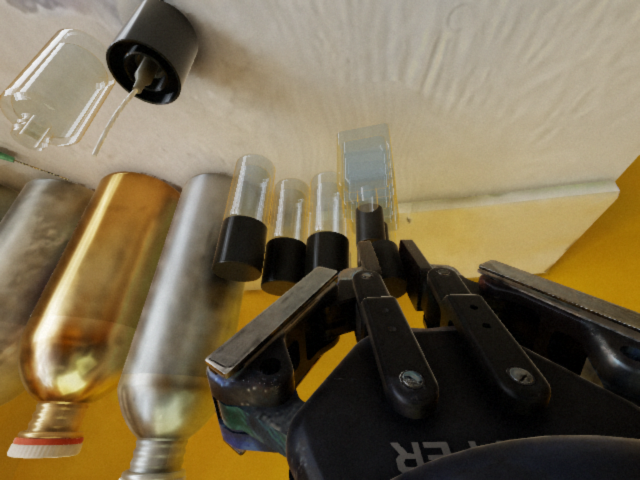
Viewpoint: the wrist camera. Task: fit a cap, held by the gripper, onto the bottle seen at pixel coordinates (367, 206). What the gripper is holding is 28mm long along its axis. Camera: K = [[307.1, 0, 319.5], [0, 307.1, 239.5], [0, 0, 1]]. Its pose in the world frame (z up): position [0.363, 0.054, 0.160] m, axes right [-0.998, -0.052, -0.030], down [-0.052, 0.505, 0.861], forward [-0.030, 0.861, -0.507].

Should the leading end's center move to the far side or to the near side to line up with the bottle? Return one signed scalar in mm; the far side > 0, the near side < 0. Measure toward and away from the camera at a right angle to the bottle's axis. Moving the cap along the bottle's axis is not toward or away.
-7

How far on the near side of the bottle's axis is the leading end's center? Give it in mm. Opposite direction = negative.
-7

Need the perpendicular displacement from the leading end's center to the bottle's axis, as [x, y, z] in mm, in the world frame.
[7.4, -4.9, 0.0]
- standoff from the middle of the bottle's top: 28 mm
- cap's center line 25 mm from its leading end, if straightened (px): x=384, y=292

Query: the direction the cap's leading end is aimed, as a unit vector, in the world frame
[0.03, 0.29, -0.96]
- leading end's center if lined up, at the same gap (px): x=370, y=246

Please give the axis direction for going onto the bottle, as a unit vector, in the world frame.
[0.00, 0.00, -1.00]

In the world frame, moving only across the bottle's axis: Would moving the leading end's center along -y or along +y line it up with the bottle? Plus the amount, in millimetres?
-y, 5 mm
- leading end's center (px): x=381, y=251

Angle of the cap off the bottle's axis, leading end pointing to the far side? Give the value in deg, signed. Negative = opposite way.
+16

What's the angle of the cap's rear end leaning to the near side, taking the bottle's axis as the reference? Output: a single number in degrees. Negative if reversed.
+16

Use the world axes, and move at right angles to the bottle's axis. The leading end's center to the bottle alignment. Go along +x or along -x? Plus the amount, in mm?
+x, 7 mm
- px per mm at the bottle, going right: 1.7
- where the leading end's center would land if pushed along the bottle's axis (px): x=378, y=211
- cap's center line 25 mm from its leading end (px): x=389, y=285

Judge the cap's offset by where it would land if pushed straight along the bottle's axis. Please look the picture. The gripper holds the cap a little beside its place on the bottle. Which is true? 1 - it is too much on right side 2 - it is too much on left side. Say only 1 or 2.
1
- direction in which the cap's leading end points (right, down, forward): [-0.01, -0.68, 0.74]

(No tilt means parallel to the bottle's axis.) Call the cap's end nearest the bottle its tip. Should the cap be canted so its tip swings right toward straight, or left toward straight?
Right

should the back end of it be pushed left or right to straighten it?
left
